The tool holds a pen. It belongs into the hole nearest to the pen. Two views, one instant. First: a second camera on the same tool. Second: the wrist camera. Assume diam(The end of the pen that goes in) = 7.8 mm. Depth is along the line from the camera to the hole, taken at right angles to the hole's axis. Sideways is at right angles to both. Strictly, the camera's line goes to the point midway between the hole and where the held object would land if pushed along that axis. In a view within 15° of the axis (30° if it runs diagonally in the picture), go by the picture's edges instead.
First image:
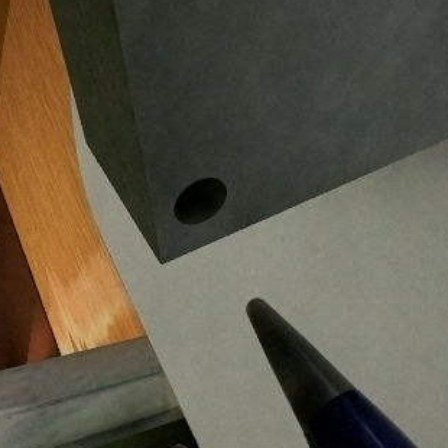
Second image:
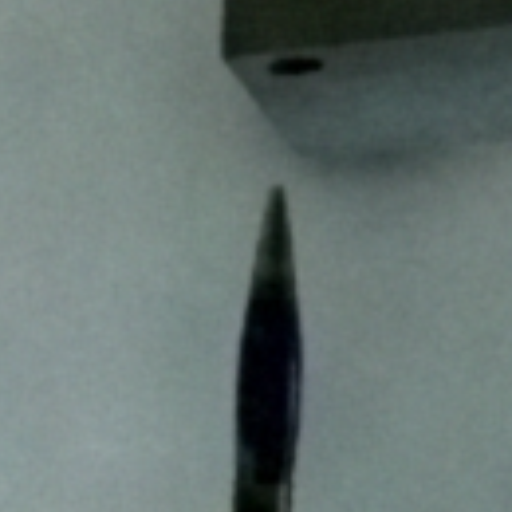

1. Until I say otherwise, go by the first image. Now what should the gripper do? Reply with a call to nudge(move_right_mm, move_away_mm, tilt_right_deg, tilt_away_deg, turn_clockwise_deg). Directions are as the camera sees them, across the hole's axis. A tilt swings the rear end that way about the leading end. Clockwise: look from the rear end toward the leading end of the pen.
nudge(2.6, -1.0, 0, -1, 0)
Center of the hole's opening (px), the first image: (200, 201)
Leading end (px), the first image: (253, 303)
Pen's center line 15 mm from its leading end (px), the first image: (314, 388)
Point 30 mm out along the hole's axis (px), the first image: (305, 342)
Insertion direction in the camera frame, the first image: [-0.51, -0.59, 0.62]
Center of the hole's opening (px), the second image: (295, 66)
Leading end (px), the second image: (276, 186)
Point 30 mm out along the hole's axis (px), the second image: (287, 247)
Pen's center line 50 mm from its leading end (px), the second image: (264, 473)
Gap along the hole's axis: 20 mm
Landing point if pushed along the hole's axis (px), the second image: (281, 64)
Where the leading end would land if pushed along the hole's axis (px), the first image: (189, 215)
